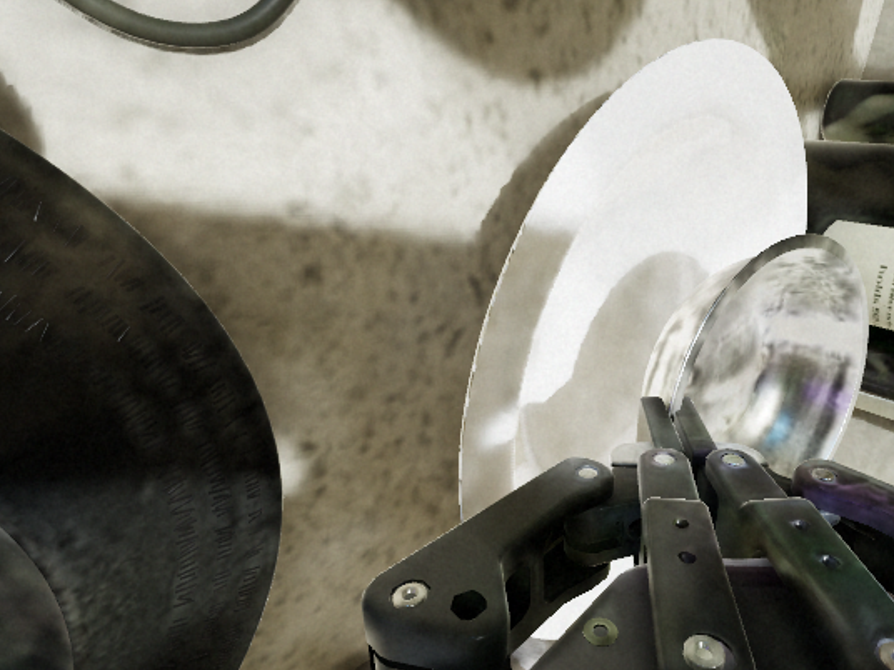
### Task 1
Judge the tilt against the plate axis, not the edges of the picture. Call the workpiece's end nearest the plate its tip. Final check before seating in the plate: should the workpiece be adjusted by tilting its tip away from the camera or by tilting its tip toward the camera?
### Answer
It should be adjusted by tilting its tip 14° toward the camera.
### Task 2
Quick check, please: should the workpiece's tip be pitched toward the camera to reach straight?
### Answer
Yes
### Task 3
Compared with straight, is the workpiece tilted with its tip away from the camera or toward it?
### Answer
It's tilted with its tip away from the camera.
